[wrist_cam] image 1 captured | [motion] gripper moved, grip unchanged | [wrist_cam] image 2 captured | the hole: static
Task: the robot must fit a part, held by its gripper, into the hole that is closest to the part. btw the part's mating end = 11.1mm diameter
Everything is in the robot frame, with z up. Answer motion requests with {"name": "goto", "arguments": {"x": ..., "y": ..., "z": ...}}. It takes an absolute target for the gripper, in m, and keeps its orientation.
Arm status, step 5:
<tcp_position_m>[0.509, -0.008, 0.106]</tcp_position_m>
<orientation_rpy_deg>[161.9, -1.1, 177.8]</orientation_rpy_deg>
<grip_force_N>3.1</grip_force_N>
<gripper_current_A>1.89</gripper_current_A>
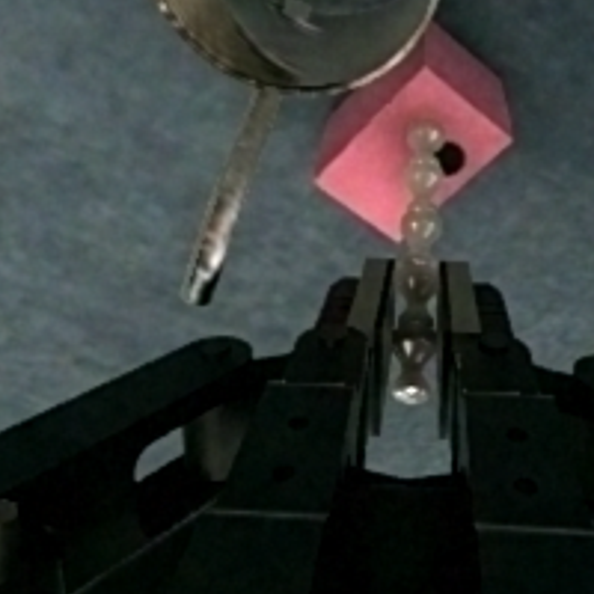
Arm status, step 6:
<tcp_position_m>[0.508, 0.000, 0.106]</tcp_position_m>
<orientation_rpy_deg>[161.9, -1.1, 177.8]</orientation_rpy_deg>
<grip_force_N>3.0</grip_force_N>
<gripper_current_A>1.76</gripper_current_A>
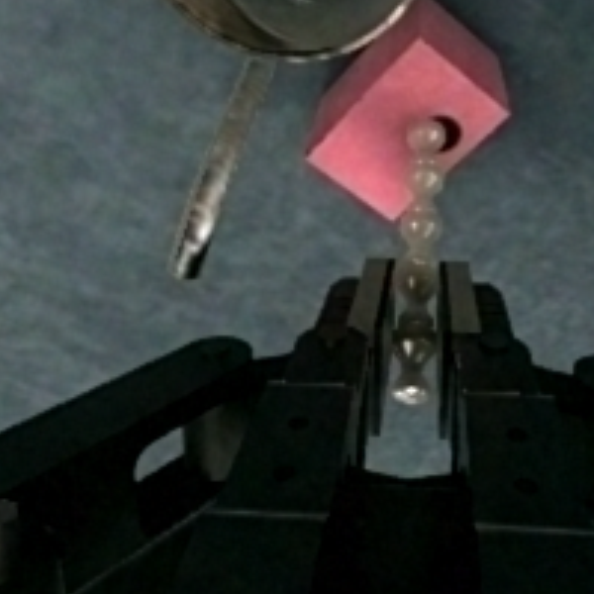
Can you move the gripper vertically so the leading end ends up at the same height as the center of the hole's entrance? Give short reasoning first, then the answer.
Now at [0.508, 0.000, 0.106]
Move by [0.000, 0.000, -0.002]
x: 0.508 + 0.000 = 0.508
y: 0.000 + 0.000 = 0.000
z: 0.106 - 0.002 = 0.104
Answer: {"name": "goto", "arguments": {"x": 0.508, "y": 0.000, "z": 0.104}}
